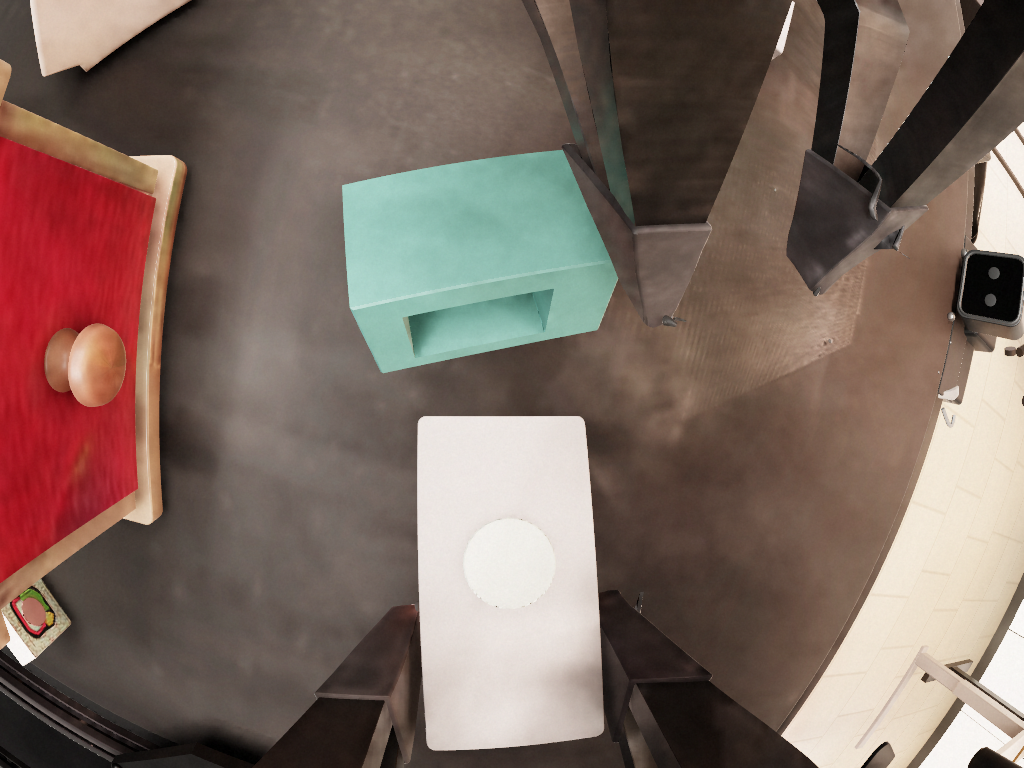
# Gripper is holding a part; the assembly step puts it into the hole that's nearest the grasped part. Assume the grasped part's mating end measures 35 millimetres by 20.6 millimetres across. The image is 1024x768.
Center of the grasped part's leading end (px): (497, 429)
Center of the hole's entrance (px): (479, 325)
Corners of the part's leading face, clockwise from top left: (418, 415), (584, 415), (561, 440), (421, 441)
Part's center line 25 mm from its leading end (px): (501, 540)
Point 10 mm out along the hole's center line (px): (488, 360)
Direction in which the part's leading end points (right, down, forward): [-0.04, -0.93, 0.36]
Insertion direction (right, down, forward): [-0.24, -0.90, 0.36]
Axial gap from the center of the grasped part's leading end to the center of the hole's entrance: 27.2 mm
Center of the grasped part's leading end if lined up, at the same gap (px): (505, 427)
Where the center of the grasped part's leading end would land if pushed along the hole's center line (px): (472, 326)

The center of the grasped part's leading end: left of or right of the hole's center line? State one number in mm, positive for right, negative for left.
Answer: -1.8

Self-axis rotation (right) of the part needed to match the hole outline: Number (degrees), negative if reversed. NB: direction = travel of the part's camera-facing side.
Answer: -5.4

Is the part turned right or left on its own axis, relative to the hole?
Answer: Right

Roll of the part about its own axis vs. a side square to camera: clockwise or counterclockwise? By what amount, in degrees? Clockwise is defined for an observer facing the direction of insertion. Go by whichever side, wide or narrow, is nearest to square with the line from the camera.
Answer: 6.9° clockwise

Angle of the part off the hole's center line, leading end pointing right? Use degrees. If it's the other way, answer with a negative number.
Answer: 11.2

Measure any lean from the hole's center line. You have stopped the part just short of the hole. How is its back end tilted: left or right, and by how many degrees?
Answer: Left, 11.2°

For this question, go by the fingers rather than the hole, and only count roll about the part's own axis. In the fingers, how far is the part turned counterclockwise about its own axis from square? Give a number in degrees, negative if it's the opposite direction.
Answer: -6.5
